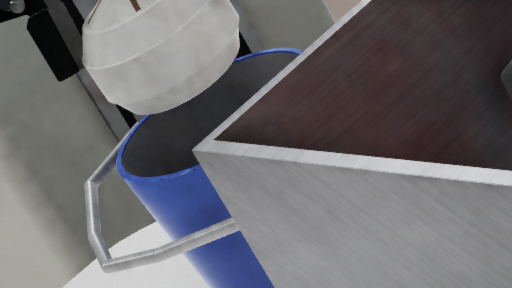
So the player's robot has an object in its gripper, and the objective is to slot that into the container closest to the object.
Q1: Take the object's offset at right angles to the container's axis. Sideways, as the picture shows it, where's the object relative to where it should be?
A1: Too far left
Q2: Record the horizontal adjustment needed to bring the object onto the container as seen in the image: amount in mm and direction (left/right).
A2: 2 mm right
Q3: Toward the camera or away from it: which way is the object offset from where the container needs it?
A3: Toward
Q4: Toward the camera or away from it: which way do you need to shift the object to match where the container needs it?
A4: Away
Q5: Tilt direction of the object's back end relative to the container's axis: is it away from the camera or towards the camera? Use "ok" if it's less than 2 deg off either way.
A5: ok
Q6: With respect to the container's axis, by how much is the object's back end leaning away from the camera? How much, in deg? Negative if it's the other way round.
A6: 0
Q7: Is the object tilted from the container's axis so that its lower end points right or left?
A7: Right
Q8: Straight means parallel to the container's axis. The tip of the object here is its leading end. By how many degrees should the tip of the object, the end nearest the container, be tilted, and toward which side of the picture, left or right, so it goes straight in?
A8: 2° to the left
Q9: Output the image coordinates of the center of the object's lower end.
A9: x=186, y=77
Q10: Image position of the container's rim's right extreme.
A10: x=304, y=57
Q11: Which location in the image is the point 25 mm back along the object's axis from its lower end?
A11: x=140, y=8
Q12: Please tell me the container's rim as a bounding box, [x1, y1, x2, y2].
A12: [121, 50, 307, 176]
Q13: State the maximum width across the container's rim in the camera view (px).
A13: 211 px
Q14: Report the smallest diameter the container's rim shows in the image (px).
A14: 77 px
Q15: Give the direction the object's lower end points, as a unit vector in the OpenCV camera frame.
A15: [0.50, 0.77, 0.39]
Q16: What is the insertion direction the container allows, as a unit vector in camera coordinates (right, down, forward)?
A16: [0.47, 0.80, 0.39]
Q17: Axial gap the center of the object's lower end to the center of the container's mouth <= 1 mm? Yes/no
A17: No
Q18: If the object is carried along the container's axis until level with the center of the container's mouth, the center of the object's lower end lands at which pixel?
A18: x=209, y=117
